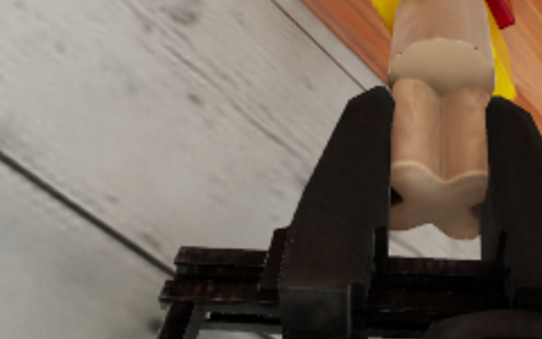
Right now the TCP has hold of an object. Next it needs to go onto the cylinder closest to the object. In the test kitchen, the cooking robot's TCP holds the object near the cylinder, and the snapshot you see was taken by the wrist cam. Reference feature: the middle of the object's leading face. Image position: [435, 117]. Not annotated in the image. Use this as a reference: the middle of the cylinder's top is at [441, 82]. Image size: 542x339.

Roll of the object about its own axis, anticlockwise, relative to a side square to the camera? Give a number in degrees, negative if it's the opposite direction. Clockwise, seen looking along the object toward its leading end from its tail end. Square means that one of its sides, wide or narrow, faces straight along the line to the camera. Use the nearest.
-11
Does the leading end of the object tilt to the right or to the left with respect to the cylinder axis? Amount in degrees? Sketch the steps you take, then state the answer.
Leading end at [435, 117]
20 mm back along its center line: [435, 185]
If it were straight, that would be at [434, 180]
The difference has a component of 1.1 px to the right
At about 4.27 px/mm, that's 1.1 / 4.27 = 0.3 mm
Its tail end leans asin(0.3 / 20) = 1° that way, so its leading end points to the left
So: left, 1 degree
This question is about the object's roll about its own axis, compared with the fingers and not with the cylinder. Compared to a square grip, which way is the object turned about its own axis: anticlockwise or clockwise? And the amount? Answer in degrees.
clockwise, 8 degrees
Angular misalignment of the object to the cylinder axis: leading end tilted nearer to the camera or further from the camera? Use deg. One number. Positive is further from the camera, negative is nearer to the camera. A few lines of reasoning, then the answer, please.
If it were straight, the object would be seen about 44° from end-on
It's seen about 49° from end-on
Its tail end leans 49 - 44 = 5° further from the camera, so its leading end points nearer to the camera
So: -5
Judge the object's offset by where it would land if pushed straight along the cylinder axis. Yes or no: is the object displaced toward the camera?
No
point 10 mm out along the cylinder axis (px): [441, 110]
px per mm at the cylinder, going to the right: 3.8
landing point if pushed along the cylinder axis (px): [435, 113]
